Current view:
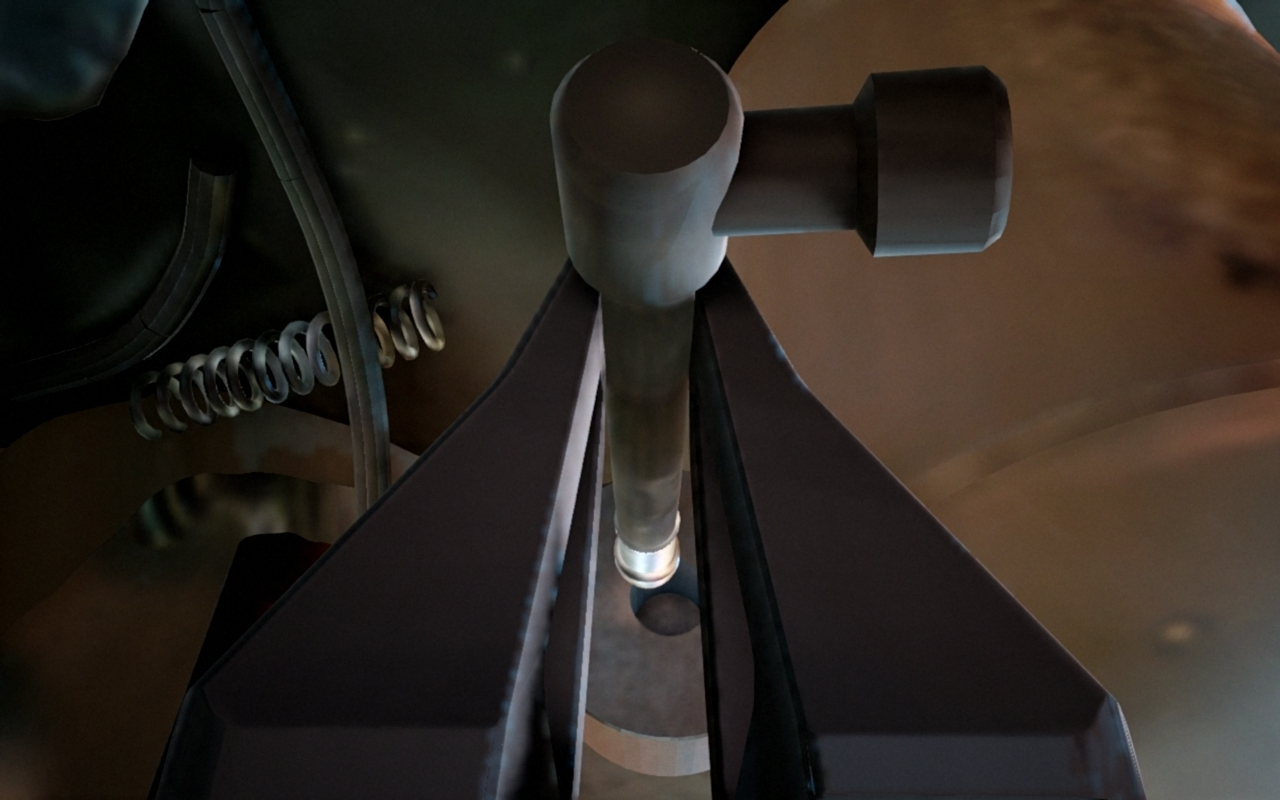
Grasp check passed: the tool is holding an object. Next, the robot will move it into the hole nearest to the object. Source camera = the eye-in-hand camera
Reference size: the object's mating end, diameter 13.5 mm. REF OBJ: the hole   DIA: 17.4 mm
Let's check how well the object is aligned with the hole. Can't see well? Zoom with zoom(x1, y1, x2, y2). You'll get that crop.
zoom(490, 460, 790, 760)
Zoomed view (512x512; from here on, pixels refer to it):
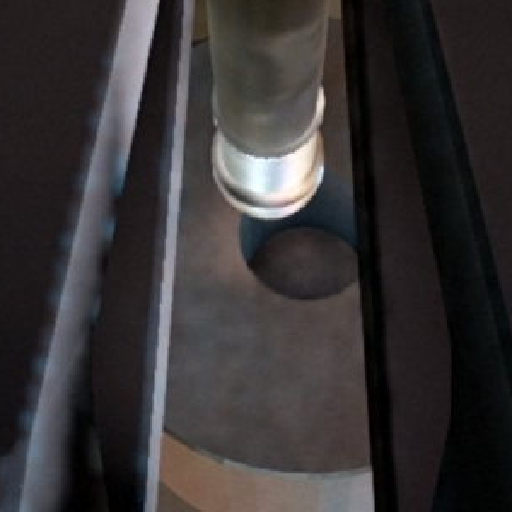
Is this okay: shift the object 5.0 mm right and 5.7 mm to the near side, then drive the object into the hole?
No. Tilt the object's back end 6 deg to the far side, pivoting on its leading end. Then make that move, and slide it straight in.
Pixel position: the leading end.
[267, 169]
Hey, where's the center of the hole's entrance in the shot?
[307, 232]
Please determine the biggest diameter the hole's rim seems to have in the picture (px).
138 px
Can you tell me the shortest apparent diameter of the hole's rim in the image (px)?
133 px
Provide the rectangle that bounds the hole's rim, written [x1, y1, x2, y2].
[238, 167, 376, 301]
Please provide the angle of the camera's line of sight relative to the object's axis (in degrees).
14 deg
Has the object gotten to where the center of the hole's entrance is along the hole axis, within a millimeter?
No
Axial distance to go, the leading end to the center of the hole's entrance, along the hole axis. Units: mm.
7.7 mm
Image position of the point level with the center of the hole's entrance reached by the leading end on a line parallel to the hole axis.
[268, 189]
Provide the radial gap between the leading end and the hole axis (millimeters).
7.6 mm
